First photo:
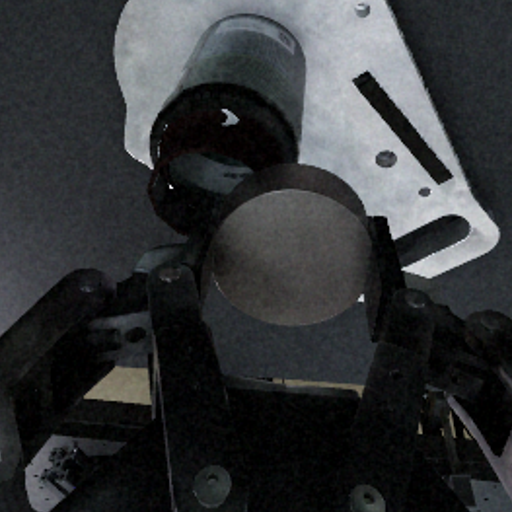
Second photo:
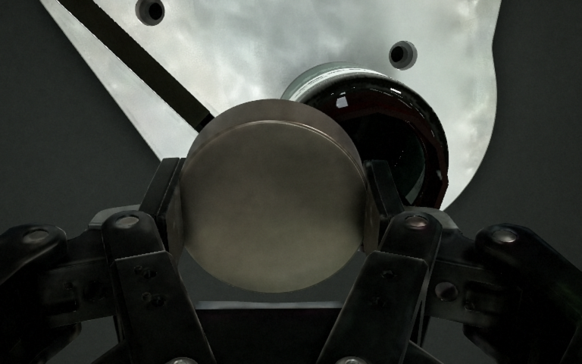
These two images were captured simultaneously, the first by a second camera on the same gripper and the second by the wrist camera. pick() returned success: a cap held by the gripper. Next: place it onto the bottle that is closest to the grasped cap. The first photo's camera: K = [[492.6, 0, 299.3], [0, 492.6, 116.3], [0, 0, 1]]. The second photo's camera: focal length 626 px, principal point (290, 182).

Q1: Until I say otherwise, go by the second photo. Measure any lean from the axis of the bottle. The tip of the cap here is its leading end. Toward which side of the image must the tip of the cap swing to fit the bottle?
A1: Left
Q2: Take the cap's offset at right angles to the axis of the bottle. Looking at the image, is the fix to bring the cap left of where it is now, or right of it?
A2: The fix is to bring it right.
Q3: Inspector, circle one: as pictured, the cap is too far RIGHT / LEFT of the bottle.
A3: Left
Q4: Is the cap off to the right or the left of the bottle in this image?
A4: The left
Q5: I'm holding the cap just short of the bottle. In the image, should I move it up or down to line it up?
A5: down
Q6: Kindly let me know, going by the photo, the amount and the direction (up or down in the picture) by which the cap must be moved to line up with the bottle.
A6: Down, 1.8 mm
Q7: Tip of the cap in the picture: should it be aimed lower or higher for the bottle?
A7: lower
